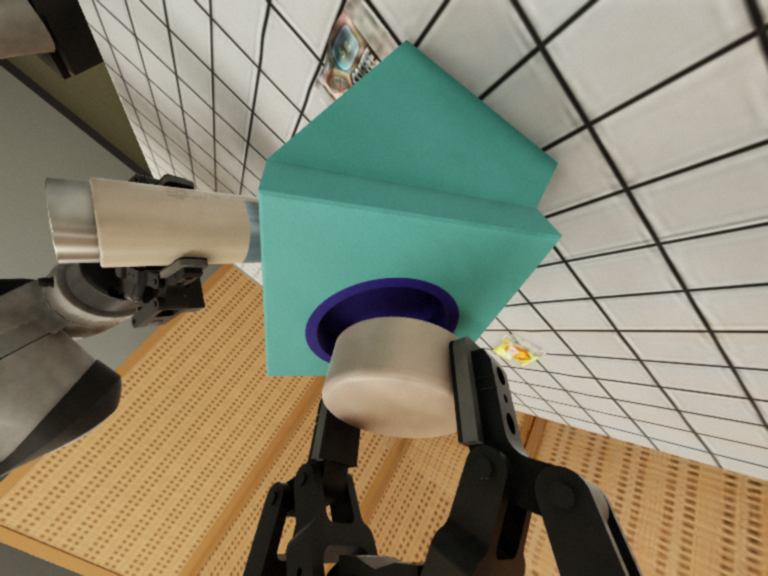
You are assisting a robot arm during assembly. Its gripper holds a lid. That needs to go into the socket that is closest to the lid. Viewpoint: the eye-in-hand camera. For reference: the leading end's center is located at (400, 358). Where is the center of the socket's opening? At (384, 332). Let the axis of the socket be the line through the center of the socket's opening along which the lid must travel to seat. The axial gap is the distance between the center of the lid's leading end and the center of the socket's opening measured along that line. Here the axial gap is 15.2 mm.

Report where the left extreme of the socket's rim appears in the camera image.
(319, 344)

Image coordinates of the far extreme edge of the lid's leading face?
(404, 388)

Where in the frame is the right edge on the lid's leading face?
(469, 360)

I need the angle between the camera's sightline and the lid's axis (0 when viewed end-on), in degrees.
59 degrees

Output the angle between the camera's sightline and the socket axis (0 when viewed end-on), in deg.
56 degrees

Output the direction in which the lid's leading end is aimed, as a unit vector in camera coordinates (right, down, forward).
[0.12, -0.71, 0.69]

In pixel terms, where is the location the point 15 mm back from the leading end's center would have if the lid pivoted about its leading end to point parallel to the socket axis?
(406, 387)

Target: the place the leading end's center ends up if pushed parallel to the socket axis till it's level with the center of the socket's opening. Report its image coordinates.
(395, 331)

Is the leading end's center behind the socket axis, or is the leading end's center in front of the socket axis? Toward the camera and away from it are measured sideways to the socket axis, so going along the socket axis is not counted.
Behind

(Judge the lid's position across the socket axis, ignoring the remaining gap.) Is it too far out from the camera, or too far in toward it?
Too far out from the camera, 1.6 mm.

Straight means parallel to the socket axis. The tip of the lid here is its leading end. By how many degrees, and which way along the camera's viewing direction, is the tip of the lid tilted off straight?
3° away from the camera

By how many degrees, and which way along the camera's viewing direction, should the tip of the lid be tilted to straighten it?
3° toward the camera

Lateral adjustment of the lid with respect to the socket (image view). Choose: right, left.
Left

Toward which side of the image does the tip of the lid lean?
Right

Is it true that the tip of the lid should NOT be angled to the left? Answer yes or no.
no
